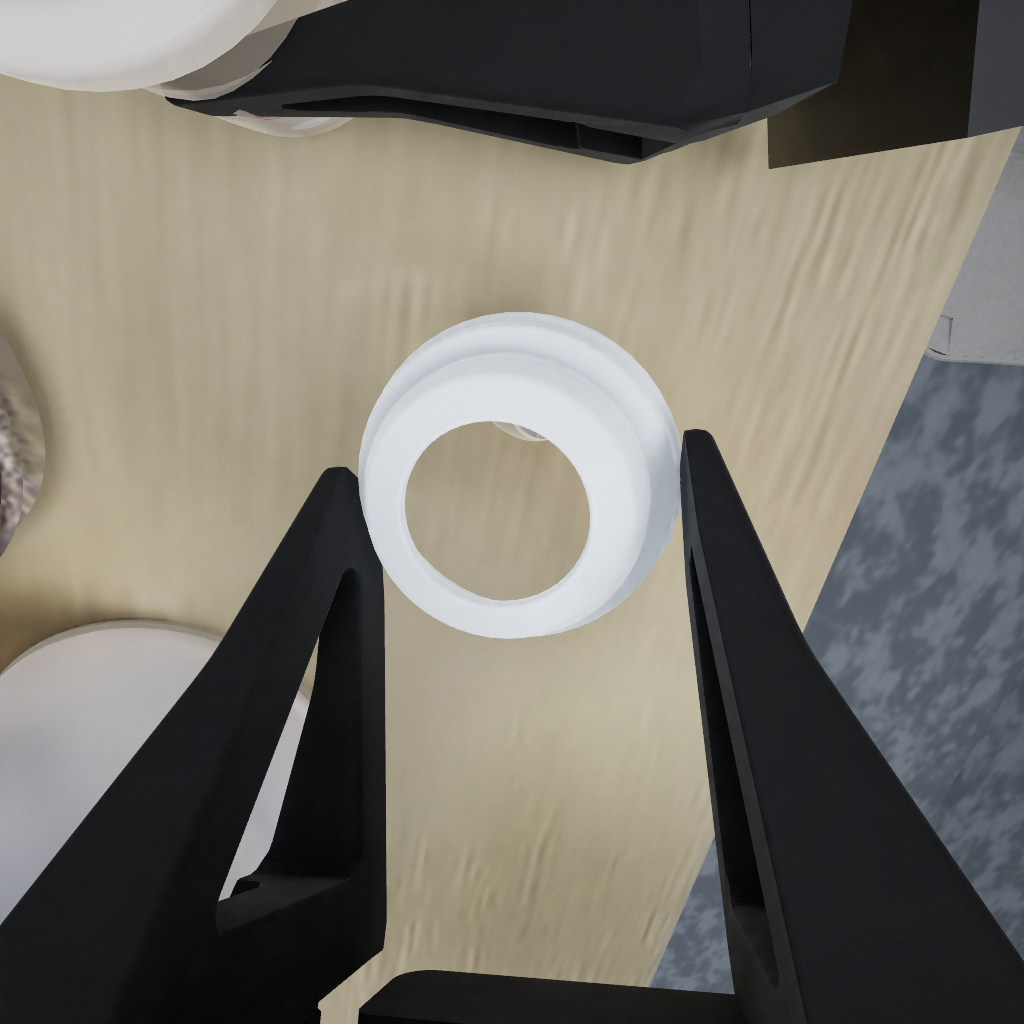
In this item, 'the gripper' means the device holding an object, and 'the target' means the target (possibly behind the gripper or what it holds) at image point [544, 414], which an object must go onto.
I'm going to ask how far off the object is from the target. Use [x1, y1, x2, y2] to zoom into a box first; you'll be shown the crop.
[240, 280, 710, 750]
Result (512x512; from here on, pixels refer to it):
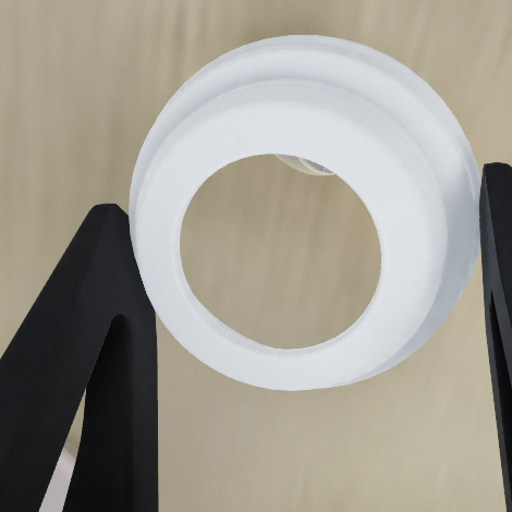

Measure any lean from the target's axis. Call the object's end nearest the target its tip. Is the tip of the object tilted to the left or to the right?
The tip is tilted to the right.

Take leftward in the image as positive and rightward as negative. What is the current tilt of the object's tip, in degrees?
-9°

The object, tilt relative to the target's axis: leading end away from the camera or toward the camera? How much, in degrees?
10 degrees away

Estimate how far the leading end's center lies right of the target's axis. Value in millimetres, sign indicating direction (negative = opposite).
-6.0

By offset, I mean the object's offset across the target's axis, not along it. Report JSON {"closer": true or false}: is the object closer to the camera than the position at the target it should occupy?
{"closer": false}

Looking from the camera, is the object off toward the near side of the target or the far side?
Far side

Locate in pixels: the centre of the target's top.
[331, 146]

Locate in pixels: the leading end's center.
[305, 213]

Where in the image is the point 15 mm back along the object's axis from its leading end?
[288, 240]

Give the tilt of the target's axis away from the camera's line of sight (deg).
16

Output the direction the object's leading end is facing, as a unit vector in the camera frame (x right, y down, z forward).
[0.16, -0.28, 0.95]

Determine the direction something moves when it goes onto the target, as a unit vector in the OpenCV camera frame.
[-0.03, -0.41, 0.91]

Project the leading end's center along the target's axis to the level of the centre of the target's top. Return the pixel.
[302, 188]
